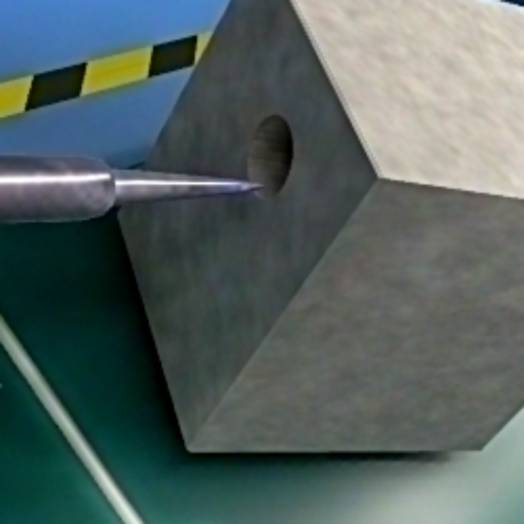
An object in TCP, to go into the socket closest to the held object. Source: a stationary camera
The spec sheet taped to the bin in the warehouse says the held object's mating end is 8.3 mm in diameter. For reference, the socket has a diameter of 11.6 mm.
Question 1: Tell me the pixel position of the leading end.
x=263, y=186

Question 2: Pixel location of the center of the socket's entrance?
x=269, y=157

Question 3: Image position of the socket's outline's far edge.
x=248, y=154

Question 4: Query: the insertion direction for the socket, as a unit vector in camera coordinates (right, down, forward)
[0.85, 0.09, 0.52]

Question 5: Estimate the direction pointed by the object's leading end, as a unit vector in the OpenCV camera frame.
[0.93, -0.03, 0.38]

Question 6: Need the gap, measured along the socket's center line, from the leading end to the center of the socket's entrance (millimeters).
1.9 mm

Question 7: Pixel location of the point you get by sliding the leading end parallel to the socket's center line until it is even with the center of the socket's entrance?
x=275, y=187

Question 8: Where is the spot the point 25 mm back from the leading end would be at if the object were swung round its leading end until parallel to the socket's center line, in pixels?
x=89, y=162

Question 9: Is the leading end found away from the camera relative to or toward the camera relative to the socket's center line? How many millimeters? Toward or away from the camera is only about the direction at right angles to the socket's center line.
toward, 2.5 mm

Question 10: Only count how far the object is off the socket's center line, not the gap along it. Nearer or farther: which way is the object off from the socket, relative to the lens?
Nearer

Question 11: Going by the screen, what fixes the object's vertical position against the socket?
Bring it higher

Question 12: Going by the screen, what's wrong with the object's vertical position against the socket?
It's low

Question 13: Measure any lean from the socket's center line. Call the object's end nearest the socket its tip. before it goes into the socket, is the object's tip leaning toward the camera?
yes

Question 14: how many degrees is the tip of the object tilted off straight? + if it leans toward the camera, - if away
+8°

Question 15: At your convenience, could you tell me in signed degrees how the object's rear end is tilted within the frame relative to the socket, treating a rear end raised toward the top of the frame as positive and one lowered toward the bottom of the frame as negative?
-8°

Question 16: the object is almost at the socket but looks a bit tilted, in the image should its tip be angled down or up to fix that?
its tip should be angled down.
